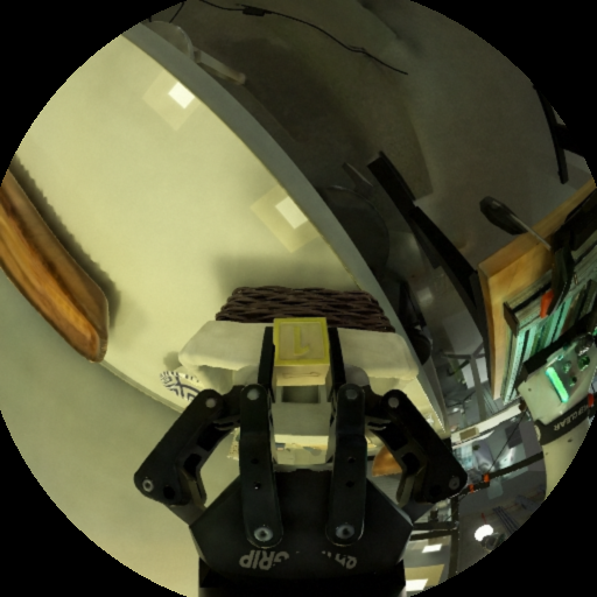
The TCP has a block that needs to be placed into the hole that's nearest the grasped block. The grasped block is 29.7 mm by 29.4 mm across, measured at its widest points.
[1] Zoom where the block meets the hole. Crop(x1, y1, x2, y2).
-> crop(230, 280, 380, 430)
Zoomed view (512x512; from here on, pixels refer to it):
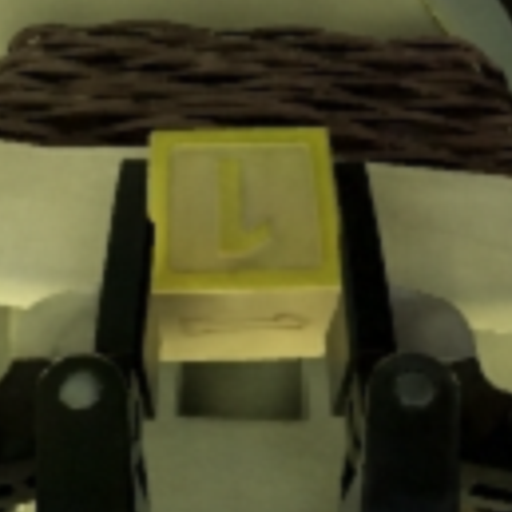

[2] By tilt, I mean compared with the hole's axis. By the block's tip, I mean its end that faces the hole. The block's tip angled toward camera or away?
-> away

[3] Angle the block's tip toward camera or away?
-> toward

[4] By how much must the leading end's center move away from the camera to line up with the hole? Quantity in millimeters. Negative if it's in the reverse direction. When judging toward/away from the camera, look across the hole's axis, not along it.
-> 5.3

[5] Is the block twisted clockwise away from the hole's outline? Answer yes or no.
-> No

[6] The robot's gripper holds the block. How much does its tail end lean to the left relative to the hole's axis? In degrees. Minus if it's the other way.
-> 0

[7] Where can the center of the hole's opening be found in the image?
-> (243, 359)

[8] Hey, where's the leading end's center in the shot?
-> (239, 287)

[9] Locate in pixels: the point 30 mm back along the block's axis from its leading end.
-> (242, 204)

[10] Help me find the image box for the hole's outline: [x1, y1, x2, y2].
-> [172, 299, 310, 421]

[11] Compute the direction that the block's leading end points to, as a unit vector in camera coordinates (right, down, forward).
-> [-0.01, 0.67, 0.74]

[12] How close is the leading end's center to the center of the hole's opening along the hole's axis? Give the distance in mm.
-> 43.6 mm

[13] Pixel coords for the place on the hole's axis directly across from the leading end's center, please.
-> (251, 264)

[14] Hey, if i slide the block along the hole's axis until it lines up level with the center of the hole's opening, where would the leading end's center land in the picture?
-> (233, 378)

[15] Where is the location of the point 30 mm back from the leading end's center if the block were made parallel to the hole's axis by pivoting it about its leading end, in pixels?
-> (244, 189)
